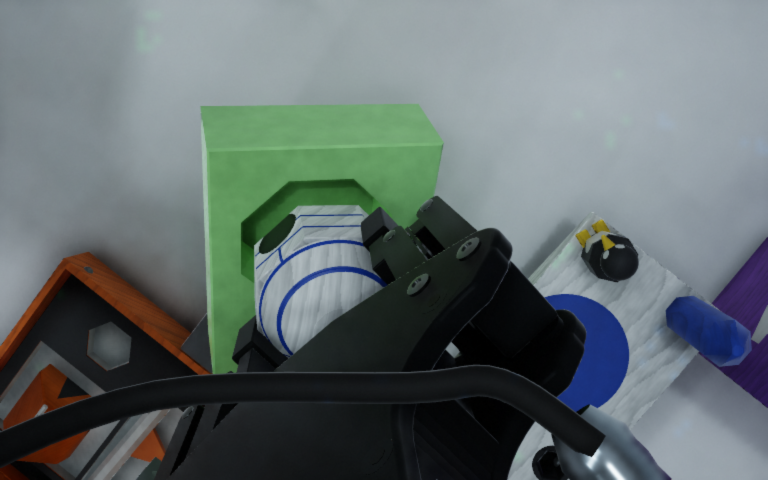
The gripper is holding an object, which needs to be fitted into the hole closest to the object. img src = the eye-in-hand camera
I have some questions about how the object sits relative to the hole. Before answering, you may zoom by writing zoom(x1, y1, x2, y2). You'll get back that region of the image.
zoom(190, 70, 490, 370)
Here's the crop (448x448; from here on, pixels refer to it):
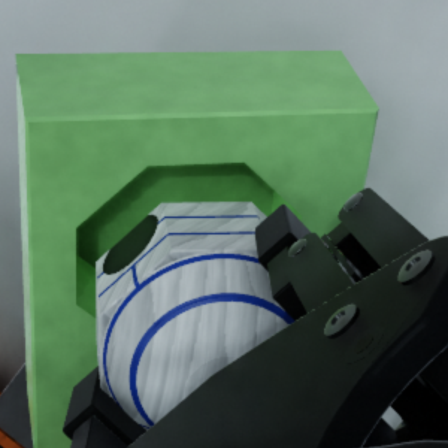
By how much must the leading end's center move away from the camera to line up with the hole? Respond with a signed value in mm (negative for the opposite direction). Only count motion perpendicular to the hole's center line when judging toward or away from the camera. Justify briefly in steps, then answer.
Leading end at (202, 297), hole at (189, 260)
Gap along the axis ≈ 9.1 mm
Pushed straight in, it lands at (193, 267)
Its miss has a component of 8.3 px farther from the camera
Scale that way ≈ 4.19 px/mm
Offset = 8.3 / 4.19 = 2.0 mm
Final answer: -2.0
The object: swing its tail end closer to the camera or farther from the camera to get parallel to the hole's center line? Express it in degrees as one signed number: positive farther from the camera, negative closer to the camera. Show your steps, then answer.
Leading end at (202, 297)
20 mm back along its center line: (217, 355)
If it were straight, that would be at (225, 371)
The difference has a component of 16.0 px closer to the camera
At about 4.35 px/mm, that's 16.0 / 4.35 = 3.7 mm
Its tail end leans asin(3.7 / 20) = 11° that way, so its leading end points farther from the camera
Final answer: 11
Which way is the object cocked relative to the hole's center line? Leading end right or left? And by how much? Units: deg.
Right, 2 deg
